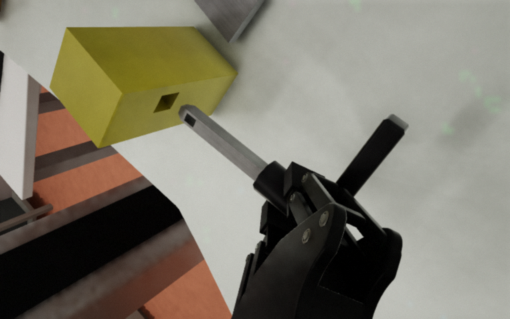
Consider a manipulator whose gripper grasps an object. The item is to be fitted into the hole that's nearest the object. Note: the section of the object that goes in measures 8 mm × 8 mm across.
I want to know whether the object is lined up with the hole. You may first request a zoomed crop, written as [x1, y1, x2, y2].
[110, 20, 240, 150]
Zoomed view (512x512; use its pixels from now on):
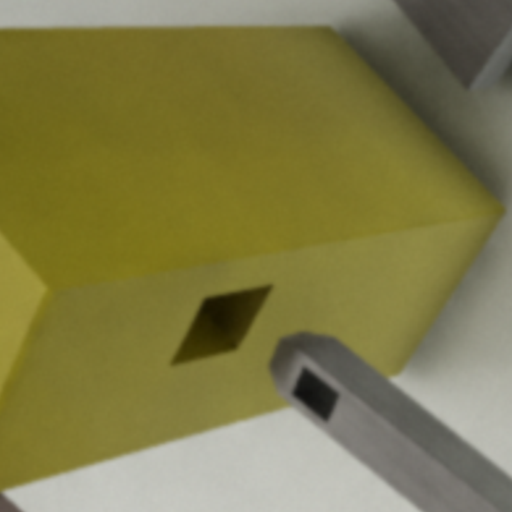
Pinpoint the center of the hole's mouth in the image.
[222, 325]
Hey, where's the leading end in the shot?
[285, 348]
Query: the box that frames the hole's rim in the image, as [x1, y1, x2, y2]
[169, 284, 274, 366]
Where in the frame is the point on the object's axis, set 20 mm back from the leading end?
[392, 434]
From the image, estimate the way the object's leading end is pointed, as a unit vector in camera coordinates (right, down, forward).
[-0.76, -0.61, 0.24]
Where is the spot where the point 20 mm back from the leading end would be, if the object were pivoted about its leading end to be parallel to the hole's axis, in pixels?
[378, 453]
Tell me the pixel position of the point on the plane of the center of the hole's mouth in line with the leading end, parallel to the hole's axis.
[226, 282]
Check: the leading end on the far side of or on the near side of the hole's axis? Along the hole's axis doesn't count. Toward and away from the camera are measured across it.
Near side
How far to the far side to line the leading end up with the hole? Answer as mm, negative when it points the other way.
8.8
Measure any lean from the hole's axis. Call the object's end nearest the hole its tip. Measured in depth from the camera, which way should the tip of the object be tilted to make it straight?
Toward the camera
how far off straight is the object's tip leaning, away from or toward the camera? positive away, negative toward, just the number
+3°
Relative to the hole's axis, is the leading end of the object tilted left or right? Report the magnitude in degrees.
9 degrees left
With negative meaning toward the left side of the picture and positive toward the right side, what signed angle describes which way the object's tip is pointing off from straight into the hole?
-9°
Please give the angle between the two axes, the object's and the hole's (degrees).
9
